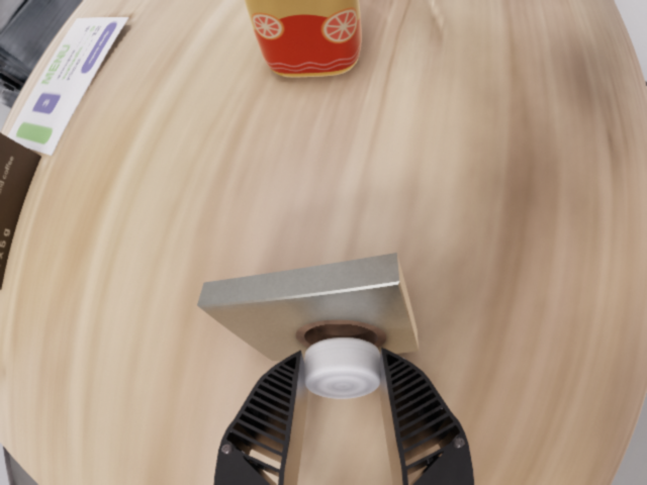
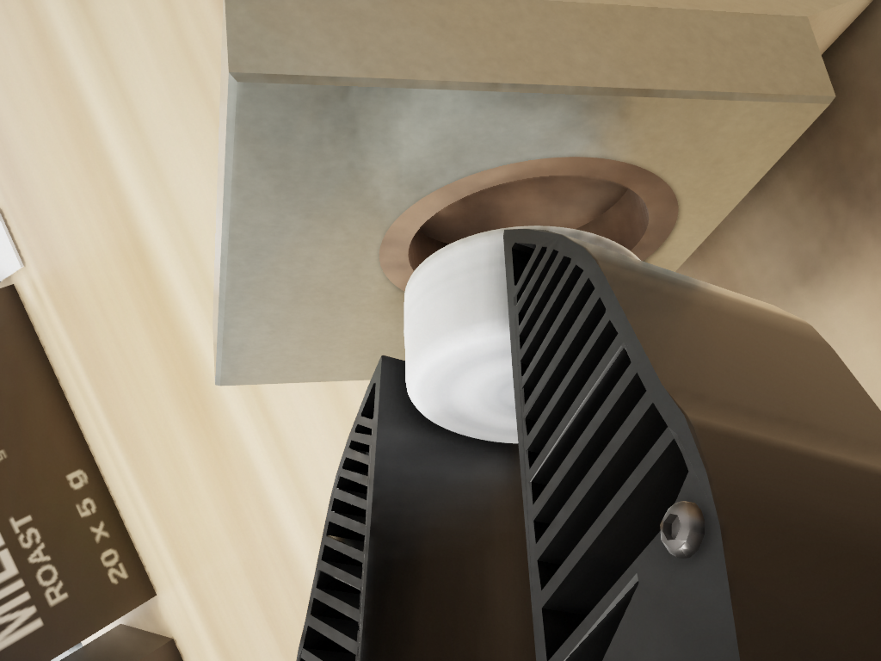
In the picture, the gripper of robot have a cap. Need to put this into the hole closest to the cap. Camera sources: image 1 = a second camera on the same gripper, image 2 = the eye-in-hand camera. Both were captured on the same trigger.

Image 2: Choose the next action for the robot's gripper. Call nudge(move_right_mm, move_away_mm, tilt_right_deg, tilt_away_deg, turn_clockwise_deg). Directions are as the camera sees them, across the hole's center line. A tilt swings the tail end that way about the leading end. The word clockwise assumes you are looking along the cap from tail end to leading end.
nudge(1.4, 2.4, 7, 9, 0)
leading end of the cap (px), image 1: (342, 357)
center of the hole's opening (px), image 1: (341, 339)
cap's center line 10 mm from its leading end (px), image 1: (342, 378)
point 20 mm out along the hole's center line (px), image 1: (339, 383)
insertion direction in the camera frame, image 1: [0.06, -0.77, 0.63]
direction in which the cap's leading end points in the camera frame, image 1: [0.02, -0.64, 0.77]
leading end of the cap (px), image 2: (527, 299)
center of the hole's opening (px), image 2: (528, 242)
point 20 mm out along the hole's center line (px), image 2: (554, 383)
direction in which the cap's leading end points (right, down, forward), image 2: [0.01, -0.86, 0.52]
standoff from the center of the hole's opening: 9 mm
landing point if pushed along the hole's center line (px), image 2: (516, 236)
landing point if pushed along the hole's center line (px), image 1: (343, 336)
